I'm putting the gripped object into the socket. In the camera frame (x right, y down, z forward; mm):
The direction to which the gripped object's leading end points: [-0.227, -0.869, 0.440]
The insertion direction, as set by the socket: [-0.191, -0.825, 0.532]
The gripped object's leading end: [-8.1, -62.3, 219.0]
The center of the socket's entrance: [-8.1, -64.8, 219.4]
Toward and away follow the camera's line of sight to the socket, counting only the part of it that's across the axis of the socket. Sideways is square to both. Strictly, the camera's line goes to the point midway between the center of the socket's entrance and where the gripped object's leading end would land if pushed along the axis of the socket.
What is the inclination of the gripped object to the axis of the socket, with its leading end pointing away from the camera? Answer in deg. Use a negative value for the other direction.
-6
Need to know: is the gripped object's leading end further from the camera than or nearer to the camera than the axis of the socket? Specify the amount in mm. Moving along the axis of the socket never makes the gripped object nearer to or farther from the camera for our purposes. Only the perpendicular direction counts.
further, 0.9 mm
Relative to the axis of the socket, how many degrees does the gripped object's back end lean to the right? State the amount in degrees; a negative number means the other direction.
1
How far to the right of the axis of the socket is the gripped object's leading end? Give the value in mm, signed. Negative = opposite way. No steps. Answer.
-0.6
